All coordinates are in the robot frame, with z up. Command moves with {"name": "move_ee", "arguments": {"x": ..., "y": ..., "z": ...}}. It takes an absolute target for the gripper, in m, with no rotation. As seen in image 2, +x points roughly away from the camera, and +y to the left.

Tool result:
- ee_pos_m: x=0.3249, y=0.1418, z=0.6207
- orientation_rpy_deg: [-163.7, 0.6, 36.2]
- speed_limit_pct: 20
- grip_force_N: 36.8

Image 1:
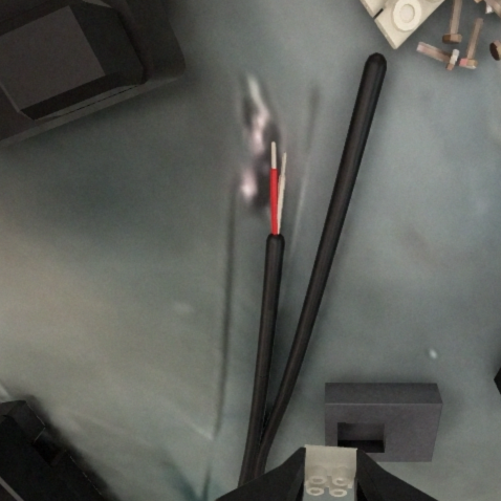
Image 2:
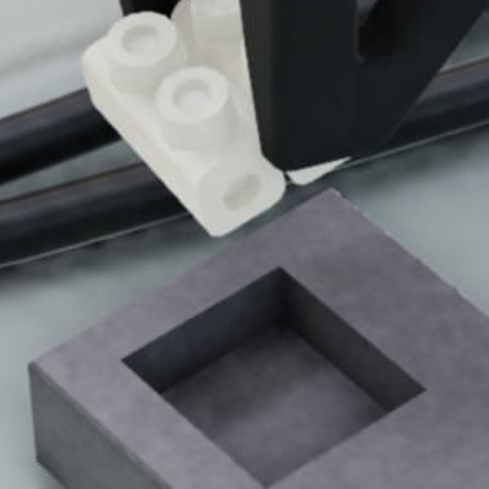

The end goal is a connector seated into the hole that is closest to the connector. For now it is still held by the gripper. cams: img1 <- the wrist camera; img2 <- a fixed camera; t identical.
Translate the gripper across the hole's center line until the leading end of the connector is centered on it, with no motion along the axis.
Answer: {"name": "move_ee", "arguments": {"x": 0.3064, "y": 0.1380, "z": 0.6207}}

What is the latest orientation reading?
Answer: [-163.7, 0.6, 36.2]

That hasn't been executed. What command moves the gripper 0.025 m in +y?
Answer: {"name": "move_ee", "arguments": {"x": 0.3249, "y": 0.1668, "z": 0.6207}}
